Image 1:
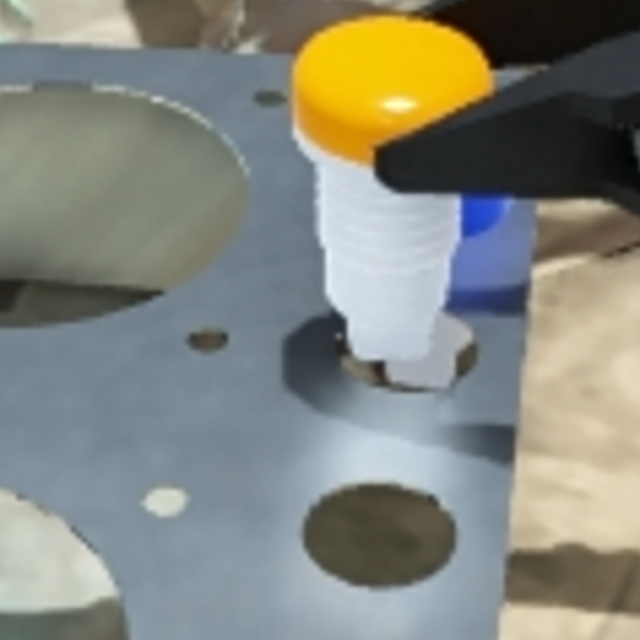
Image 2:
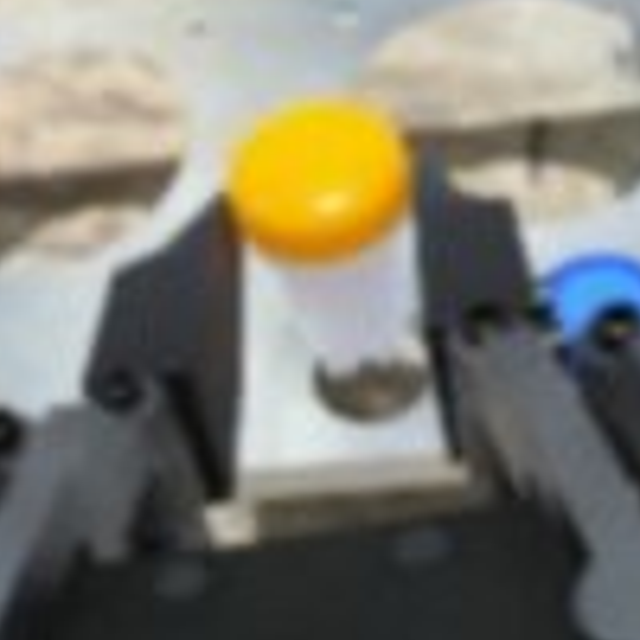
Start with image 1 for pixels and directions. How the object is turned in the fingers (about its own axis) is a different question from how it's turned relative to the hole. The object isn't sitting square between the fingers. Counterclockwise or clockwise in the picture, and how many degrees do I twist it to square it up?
Clockwise, 8°

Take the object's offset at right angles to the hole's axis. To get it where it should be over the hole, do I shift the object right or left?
right

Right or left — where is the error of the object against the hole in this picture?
Left
